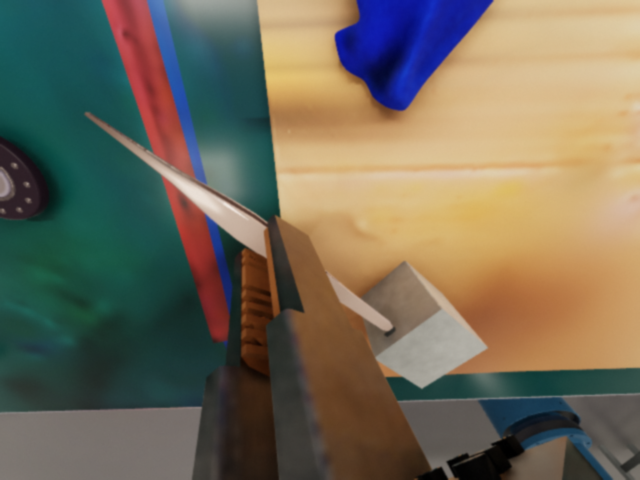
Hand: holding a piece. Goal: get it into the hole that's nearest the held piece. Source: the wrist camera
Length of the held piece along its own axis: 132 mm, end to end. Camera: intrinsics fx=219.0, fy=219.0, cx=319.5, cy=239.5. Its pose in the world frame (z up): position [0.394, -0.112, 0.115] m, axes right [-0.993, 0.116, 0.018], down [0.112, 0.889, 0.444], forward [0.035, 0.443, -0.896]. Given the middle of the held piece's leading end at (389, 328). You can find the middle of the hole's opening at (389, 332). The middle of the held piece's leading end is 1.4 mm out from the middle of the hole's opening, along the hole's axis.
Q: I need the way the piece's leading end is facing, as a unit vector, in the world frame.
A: [-0.64, 0.76, -0.05]
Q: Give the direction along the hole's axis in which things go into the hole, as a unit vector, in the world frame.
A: [-0.67, 0.75, 0.00]
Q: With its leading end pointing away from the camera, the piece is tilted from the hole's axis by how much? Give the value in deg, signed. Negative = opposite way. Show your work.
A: Leading end at (389, 328)
50 mm back along its center line: (313, 274)
If it were straight, that would be at (311, 272)
The difference has a component of 2.7 px closer to the camera
At about 0.9 px/mm, that's 2.7 / 0.9 = 3.0 mm
Its back end leans asin(3.0 / 50) = 3° that way, so its leading end points farther from the camera
Answer: 3
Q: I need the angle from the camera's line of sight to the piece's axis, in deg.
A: 42
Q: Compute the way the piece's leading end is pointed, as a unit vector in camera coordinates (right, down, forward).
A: [0.73, 0.58, 0.36]
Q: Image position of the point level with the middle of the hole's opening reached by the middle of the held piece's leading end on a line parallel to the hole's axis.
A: (391, 329)
